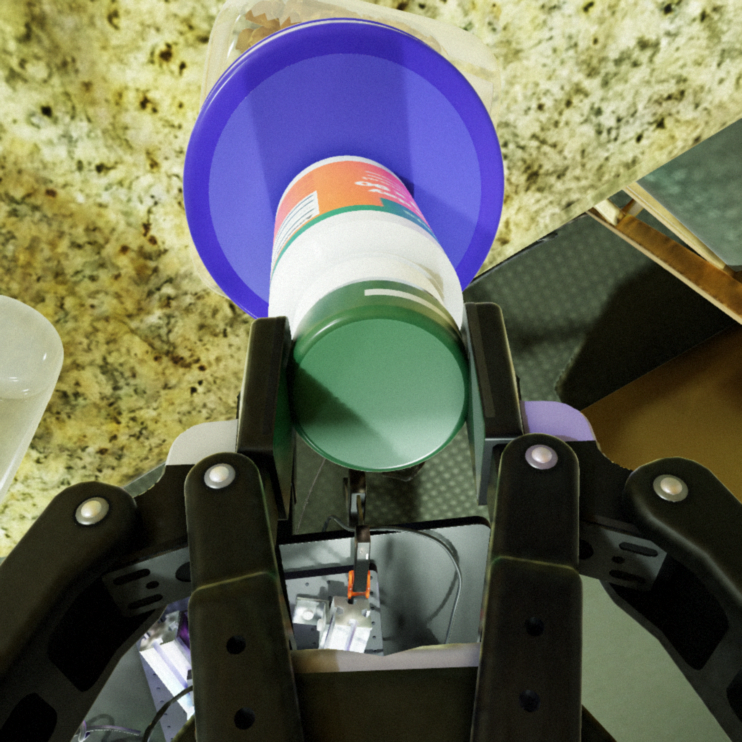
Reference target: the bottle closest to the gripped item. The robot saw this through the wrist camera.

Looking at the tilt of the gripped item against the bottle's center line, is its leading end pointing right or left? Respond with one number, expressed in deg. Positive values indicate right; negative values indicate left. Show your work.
Leading end at (377, 362)
10 mm back along its center line: (378, 384)
If it were straight, that would be at (382, 384)
The difference has a component of 4.1 px left
At about 4.86 px/mm, that's 4.1 / 4.86 = 0.8 mm
Its tail end leans asin(0.8 / 10) = 5° that way, so its leading end points right
=> +5
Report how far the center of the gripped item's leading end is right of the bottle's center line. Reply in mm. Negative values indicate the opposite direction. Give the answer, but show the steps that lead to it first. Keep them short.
Leading end at (377, 362), bottle at (375, 354)
Gap along the axis ≈ 7.6 mm
Pushed straight on, it lands at (373, 347)
Its miss has a component of 0.5 px left
Scale that way ≈ 4.38 px/mm
Offset = 0.5 / 4.38 = 0.1 mm
=> -0.1
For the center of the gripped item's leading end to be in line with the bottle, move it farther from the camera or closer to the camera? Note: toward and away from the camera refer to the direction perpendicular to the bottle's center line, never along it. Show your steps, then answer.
Leading end at (377, 362), bottle at (375, 354)
Gap along the axis ≈ 7.6 mm
Pushed straight on, it lands at (373, 347)
Its miss has a component of 7.3 px closer to the camera
Scale that way ≈ 3.91 px/mm
Offset = 7.3 / 3.91 = 1.9 mm
=> farther
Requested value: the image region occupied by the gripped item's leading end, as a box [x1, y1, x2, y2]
[289, 279, 464, 436]
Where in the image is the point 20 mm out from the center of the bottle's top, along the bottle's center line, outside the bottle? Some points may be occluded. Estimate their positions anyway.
(386, 398)
